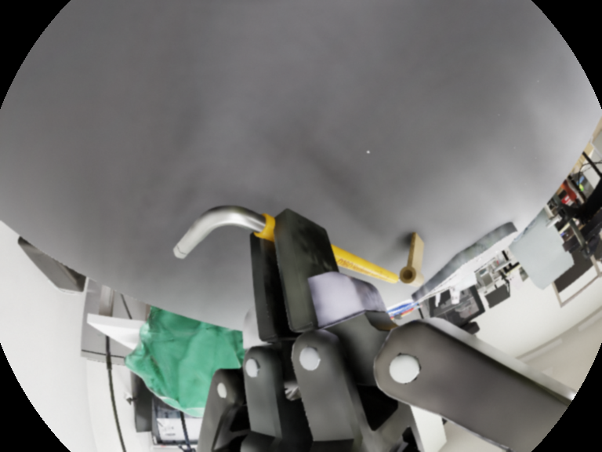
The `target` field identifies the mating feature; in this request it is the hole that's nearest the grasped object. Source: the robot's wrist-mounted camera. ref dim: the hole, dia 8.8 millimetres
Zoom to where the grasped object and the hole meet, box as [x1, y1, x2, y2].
[340, 220, 440, 320]
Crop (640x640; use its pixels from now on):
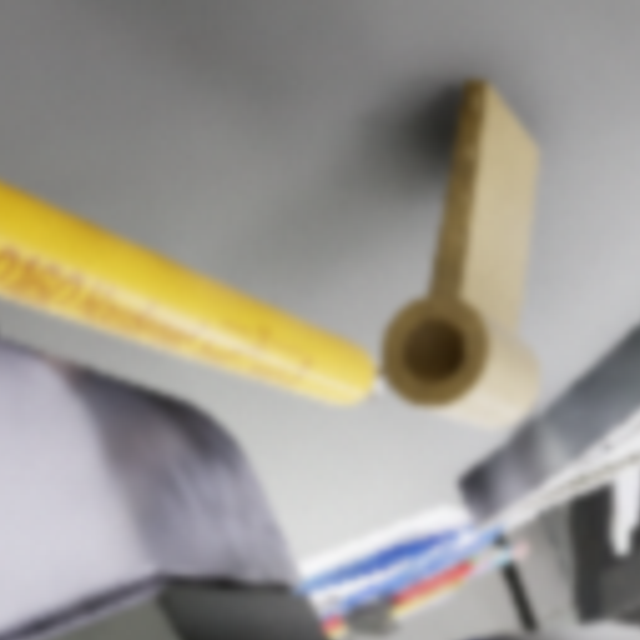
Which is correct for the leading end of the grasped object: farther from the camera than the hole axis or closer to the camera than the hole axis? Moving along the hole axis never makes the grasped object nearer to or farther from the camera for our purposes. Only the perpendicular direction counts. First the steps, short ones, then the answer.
Leading end at [372, 384], hole at [433, 350]
Gap along the axis ≈ 8.3 mm
Pushed straight in, it lands at [389, 390]
Its miss has a component of 24.8 px farther from the camera
Scale that way ≈ 6.99 px/mm
Offset = 24.8 / 6.99 = 3.5 mm
Answer: farther
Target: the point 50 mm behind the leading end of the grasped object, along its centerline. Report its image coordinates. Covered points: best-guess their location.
[227, 329]
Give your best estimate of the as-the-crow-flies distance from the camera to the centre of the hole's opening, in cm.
19.5 cm
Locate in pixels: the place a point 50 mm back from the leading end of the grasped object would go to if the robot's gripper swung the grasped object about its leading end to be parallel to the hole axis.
[224, 332]
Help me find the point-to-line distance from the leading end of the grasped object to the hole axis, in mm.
7.9 mm
